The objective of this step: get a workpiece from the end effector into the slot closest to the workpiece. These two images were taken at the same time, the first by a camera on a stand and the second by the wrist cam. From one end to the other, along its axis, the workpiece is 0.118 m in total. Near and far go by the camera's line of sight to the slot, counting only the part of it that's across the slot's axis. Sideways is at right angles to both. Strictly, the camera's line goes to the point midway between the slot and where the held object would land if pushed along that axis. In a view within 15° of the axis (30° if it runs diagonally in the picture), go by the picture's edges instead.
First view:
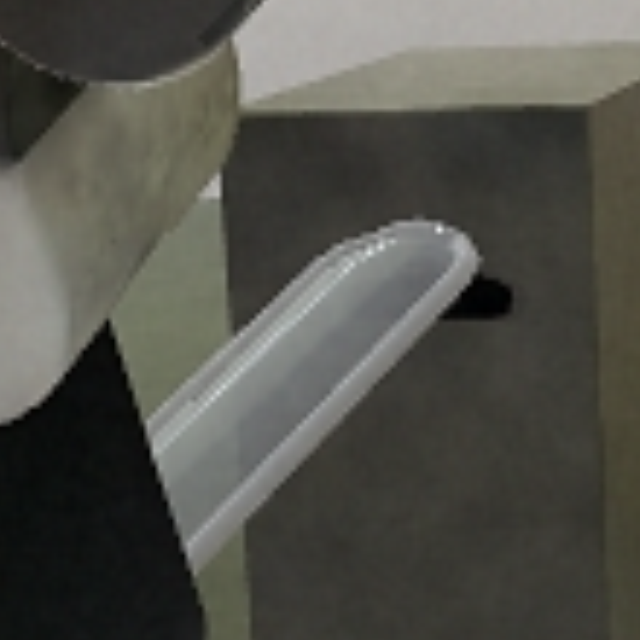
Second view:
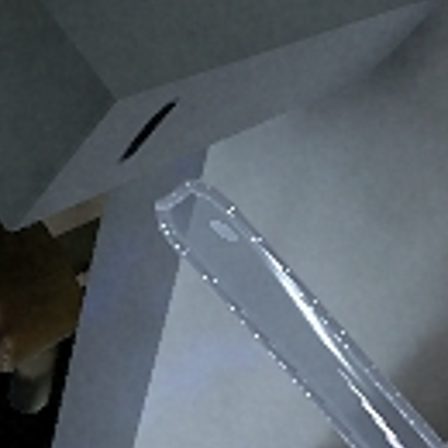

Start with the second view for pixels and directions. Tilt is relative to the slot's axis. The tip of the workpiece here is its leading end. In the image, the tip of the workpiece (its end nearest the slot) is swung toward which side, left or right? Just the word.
left

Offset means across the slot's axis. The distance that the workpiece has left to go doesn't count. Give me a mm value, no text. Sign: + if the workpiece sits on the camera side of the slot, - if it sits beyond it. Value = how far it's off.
6

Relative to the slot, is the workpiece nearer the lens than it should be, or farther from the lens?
Nearer

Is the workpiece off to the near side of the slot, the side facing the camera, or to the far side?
near

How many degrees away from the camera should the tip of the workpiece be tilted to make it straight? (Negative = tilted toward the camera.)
19°

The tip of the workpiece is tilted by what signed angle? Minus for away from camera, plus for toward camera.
+19°

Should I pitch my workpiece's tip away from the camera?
Yes.

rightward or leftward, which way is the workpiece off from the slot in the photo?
leftward

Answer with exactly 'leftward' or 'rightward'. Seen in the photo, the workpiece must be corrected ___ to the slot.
rightward
